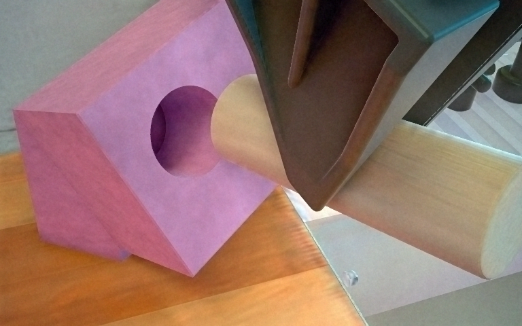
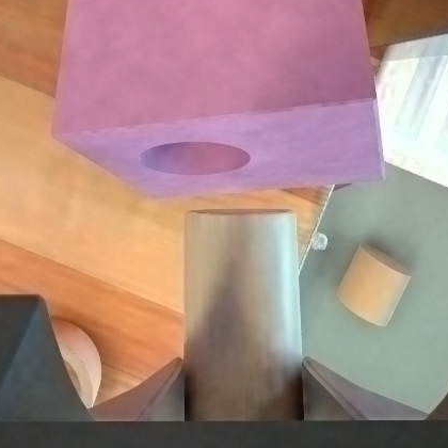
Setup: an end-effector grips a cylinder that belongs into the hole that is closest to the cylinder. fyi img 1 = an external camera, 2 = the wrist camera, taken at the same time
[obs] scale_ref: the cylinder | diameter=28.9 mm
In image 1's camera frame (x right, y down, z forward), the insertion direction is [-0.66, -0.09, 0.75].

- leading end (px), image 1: (244, 118)
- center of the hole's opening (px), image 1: (191, 132)
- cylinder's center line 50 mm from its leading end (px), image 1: (372, 167)
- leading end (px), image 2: (239, 210)
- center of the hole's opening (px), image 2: (194, 159)
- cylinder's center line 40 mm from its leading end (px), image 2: (243, 382)
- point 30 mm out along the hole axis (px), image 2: (194, 278)
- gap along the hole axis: 14 mm
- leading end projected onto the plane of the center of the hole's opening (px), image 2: (237, 158)
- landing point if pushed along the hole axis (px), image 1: (217, 116)
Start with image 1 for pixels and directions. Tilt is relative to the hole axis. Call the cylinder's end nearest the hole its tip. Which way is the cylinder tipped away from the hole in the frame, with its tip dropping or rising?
rising
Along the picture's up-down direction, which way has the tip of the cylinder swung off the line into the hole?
Upward
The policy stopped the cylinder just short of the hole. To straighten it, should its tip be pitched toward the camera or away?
Its tip should be pitched away from the camera.
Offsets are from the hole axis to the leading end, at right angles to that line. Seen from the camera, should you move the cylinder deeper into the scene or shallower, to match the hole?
Shallower
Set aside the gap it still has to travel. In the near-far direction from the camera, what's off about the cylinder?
It's too far from the camera.
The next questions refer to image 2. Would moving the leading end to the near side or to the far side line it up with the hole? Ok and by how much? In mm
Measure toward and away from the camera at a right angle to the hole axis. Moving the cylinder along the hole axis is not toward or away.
far side, 1 mm
